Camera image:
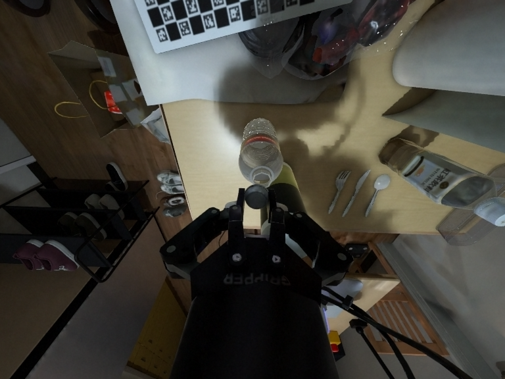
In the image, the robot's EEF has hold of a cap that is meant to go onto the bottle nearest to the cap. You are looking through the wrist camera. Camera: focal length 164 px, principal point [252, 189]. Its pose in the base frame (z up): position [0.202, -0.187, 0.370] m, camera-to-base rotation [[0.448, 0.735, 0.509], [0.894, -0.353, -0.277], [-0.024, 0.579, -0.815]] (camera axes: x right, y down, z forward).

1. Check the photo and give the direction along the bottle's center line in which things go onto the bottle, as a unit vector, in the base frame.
[0.00, 0.00, -1.00]

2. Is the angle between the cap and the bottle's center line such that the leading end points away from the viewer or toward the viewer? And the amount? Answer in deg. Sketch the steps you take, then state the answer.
If it were straight, the cap would be seen about 37° from end-on
It's seen about 32° from end-on
Its tail end leans 37 - 32 = 5° toward the viewer, so its leading end points away from the viewer
Final answer: away, 5°

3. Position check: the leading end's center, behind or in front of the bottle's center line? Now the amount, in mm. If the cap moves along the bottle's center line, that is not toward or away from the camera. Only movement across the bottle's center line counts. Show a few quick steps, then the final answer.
Leading end at [256, 195], bottle at [261, 181]
Gap along the axis ≈ 15.4 mm
Pushed straight on, it lands at [256, 187]
Its miss has a component of 6.7 px away from the viewer
Scale that way ≈ 0.67 px/mm
Offset = 6.7 / 0.67 = 10.0 mm
Final answer: behind, 10.0 mm

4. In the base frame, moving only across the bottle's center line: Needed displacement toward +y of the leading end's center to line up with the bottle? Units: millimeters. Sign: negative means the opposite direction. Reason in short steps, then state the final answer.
Move to the right ≈ 6.6 mm, along [0.41, 0.91, 0.00]
Move away from the viewer ≈ -10.1 mm, along [0.91, -0.41, 0.00]
y: 6.6 × 0.91 + -10.1 × -0.41 = 10.1 mm
Final answer: 10.1

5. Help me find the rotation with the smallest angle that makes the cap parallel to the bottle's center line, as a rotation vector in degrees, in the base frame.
[2, 5, 0]
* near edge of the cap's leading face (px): [256, 184]
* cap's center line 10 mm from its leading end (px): [256, 199]
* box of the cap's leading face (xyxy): [244, 184, 269, 205]
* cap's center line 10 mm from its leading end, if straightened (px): [256, 200]
